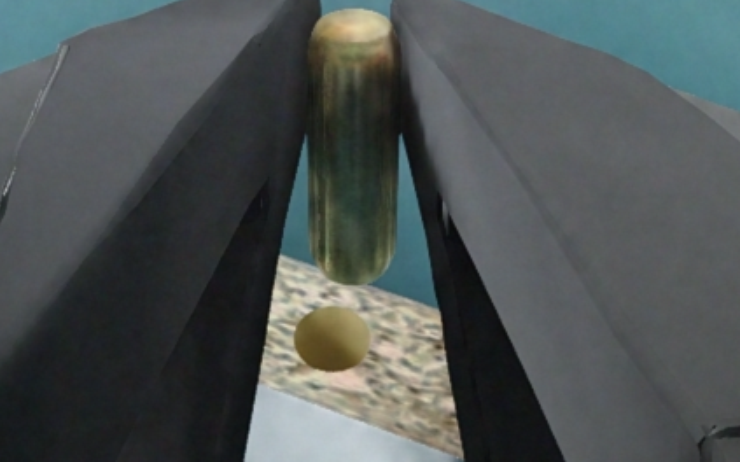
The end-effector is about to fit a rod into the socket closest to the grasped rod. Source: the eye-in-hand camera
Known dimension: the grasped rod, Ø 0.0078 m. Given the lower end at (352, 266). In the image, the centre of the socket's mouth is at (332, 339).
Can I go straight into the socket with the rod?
Not yet. Tilt the rod's upper end 15 degrees toward the camera, pivoting on its lower end. Move the rod 2 mm left and 5 mm away from the camera. Then push it straight in.
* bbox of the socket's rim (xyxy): [293, 306, 370, 372]
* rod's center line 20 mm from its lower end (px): (353, 74)
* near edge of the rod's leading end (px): (352, 292)
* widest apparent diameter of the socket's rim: 77 px
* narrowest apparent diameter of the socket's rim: 66 px
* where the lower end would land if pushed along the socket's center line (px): (349, 380)
